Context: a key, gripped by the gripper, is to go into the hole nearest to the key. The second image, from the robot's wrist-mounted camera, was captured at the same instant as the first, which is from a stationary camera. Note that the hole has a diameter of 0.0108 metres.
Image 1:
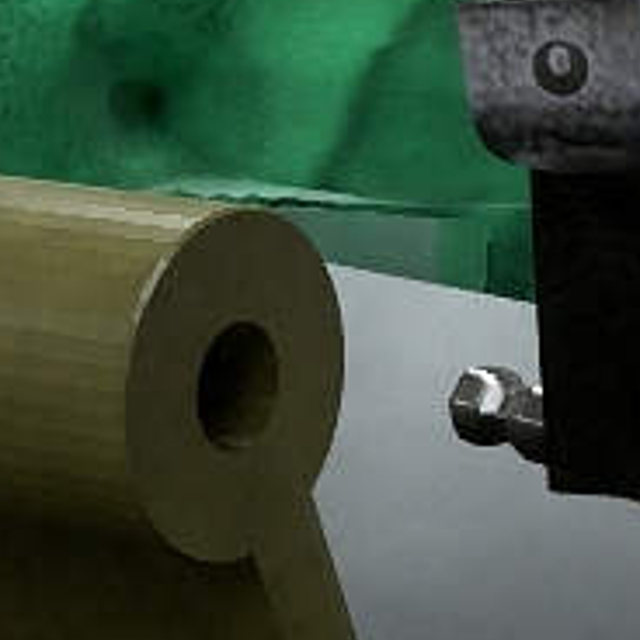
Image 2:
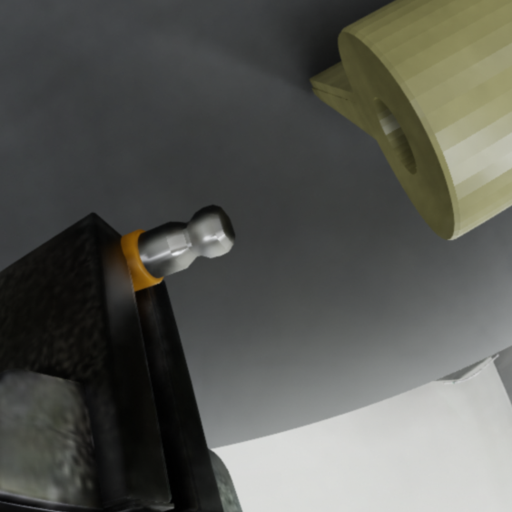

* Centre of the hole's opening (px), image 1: (238, 386)
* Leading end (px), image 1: (465, 399)
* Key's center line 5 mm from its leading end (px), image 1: (519, 414)
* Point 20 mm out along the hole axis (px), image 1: (442, 418)
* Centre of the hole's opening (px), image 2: (395, 136)
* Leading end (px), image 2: (227, 225)
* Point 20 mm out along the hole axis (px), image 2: (258, 209)
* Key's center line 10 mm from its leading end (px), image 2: (159, 252)
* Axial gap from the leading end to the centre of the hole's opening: 23.9 mm
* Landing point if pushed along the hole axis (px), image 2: (399, 133)
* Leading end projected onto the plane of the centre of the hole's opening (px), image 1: (220, 362)
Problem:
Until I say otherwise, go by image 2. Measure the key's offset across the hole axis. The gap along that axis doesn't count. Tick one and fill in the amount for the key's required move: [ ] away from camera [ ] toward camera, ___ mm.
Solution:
Away from camera, 3.3 mm
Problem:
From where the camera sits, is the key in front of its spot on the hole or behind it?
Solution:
in front
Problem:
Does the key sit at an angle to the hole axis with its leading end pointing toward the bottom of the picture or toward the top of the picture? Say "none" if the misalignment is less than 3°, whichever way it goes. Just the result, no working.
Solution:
Down
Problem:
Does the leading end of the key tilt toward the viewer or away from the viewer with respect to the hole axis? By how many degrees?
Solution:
Toward, 3.7°
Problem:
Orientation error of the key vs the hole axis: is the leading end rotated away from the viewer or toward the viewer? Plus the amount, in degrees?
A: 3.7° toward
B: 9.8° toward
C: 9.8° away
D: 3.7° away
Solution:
A
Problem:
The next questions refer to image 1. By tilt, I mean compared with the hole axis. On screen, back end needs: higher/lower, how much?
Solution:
Higher, 6.0°
